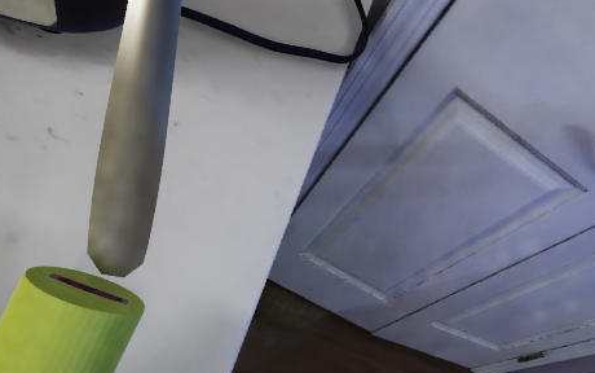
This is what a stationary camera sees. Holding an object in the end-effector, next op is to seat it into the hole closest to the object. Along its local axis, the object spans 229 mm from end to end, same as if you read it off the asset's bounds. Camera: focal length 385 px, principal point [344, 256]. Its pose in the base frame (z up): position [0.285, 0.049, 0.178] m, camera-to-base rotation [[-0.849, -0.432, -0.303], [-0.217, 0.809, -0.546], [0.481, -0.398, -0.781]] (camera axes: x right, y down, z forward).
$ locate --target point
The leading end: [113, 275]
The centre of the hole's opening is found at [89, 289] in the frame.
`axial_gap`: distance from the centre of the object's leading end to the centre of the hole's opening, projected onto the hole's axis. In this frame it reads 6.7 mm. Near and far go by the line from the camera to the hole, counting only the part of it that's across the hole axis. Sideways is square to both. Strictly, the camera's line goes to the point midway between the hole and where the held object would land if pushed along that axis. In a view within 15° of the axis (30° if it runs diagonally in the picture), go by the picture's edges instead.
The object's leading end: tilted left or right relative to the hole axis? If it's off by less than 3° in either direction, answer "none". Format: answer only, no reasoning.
right
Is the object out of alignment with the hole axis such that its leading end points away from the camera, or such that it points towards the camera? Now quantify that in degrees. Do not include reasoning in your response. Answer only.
7° away
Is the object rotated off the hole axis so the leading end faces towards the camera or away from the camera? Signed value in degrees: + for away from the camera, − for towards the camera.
7
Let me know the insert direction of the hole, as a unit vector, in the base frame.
[-0.01, 0.82, -0.57]
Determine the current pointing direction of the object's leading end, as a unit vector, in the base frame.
[-0.24, 0.69, -0.68]
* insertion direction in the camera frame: [-0.44, 0.90, 0.00]
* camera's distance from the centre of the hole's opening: 14.5 cm
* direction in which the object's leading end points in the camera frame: [-0.28, 0.93, 0.22]
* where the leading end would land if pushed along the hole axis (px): [104, 294]
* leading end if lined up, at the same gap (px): [99, 270]
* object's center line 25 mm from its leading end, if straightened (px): [148, 205]
